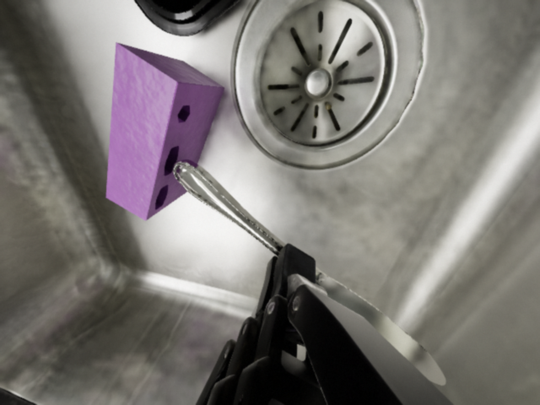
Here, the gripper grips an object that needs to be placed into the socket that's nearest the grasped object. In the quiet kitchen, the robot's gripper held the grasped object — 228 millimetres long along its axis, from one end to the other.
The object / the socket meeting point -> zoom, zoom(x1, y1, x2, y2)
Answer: zoom(110, 110, 270, 270)
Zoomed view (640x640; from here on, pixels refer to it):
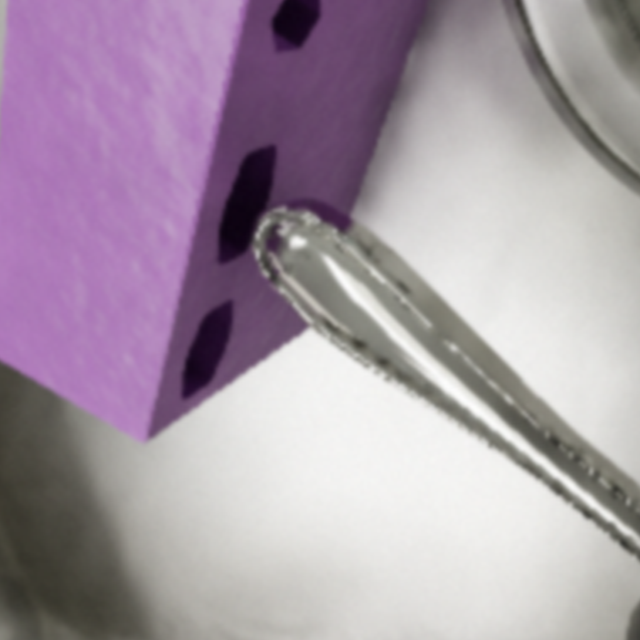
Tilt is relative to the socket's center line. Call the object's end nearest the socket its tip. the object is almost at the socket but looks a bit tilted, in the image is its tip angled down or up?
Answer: its tip is angled up.
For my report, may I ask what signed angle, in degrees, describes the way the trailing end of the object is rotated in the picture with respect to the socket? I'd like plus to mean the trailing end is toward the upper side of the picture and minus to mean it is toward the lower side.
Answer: -7°
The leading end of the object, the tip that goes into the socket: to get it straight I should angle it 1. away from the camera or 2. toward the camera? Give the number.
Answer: 2
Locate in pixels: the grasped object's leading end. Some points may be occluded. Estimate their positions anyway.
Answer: (265, 219)
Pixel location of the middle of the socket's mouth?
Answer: (246, 206)
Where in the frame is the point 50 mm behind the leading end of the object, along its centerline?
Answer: (495, 405)
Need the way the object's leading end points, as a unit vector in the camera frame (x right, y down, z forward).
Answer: [-0.78, -0.63, 0.02]
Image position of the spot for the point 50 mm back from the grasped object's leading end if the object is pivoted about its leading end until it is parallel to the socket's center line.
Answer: (519, 376)
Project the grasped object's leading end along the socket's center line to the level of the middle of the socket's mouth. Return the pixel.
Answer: (248, 208)
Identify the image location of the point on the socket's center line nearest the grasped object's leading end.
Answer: (264, 217)
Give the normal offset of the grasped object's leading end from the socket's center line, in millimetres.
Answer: 1 mm
